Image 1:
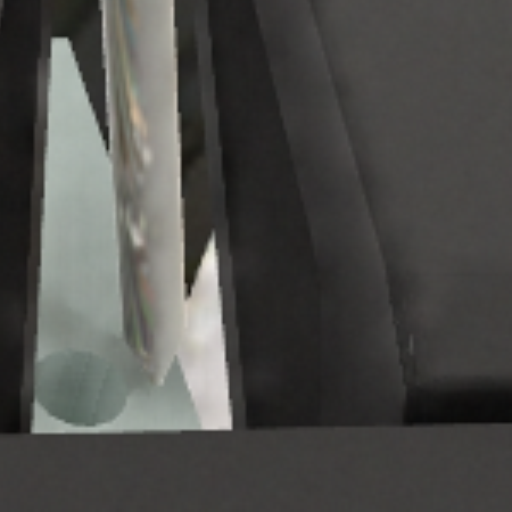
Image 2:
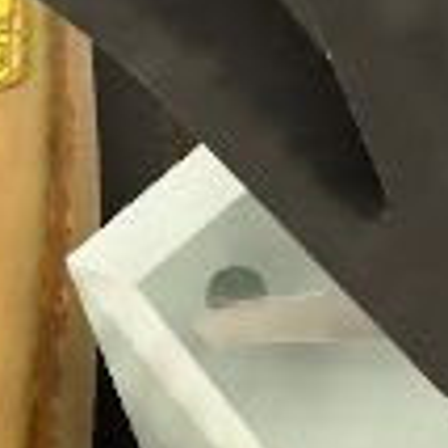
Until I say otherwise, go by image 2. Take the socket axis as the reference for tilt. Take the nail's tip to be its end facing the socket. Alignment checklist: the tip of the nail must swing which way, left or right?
right
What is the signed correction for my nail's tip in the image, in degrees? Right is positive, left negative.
12°
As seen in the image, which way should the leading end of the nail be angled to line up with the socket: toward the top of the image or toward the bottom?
top
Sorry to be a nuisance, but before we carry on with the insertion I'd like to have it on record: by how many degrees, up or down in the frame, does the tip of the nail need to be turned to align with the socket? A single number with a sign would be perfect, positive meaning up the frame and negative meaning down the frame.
+6°
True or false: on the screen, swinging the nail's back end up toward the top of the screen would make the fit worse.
True
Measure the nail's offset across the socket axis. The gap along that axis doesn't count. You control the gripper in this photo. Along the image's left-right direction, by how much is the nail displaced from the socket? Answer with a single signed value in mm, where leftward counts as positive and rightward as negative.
+4.0 mm
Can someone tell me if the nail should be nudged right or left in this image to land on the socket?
It should be nudged right.
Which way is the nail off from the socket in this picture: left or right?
left
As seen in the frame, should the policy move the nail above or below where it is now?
Above
